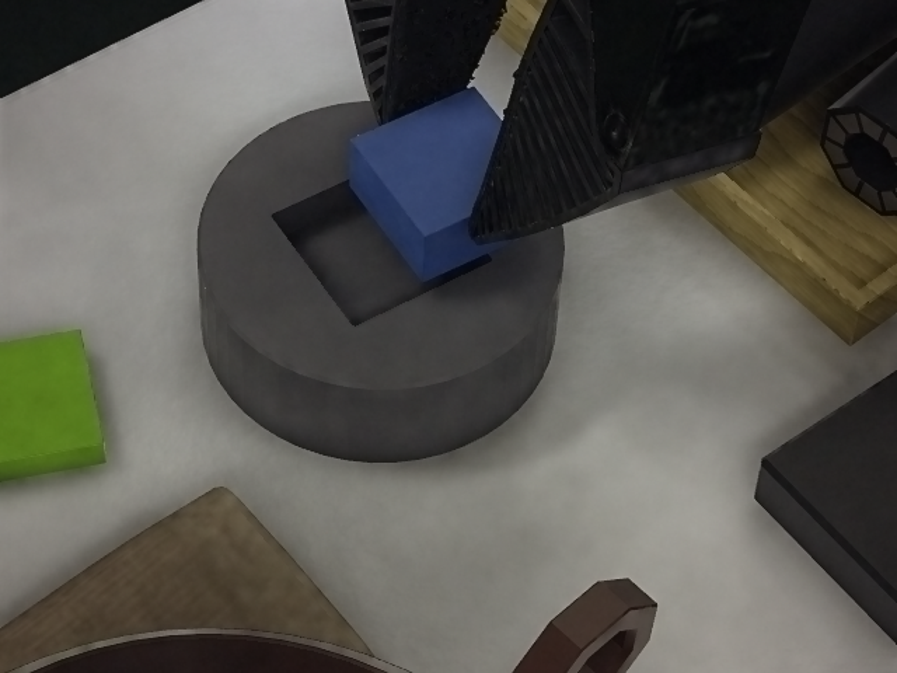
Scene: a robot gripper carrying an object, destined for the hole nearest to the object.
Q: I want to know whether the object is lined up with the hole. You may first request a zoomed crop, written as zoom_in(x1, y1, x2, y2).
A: zoom_in(220, 0, 750, 530)
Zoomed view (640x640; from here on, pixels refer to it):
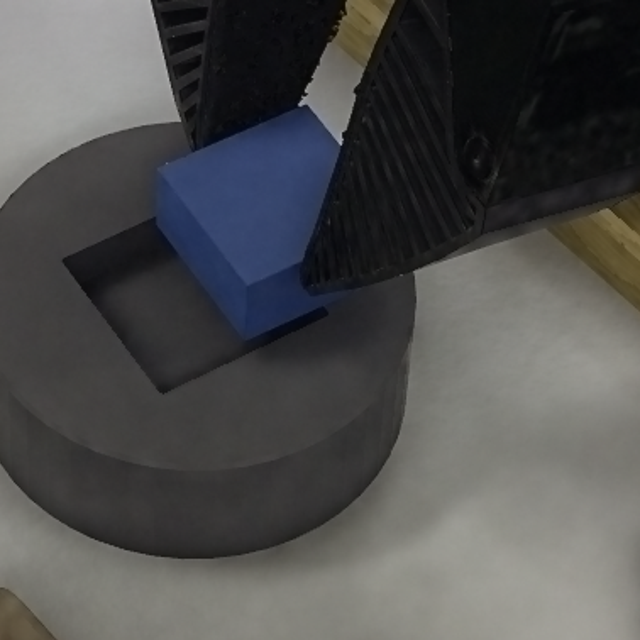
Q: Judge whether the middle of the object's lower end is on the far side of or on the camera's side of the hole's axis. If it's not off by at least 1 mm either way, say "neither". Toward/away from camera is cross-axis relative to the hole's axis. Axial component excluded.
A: far side
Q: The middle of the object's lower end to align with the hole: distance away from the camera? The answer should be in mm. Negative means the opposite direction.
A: -4.7
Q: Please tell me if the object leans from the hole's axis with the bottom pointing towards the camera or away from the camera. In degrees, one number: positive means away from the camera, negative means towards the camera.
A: -1
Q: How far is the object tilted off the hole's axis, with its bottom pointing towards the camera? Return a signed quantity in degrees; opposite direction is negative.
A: 1
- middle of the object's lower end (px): (274, 249)
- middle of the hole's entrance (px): (194, 287)
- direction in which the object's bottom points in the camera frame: [-0.03, 0.61, 0.79]
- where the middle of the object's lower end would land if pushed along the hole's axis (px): (273, 263)
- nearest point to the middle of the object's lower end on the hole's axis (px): (195, 272)
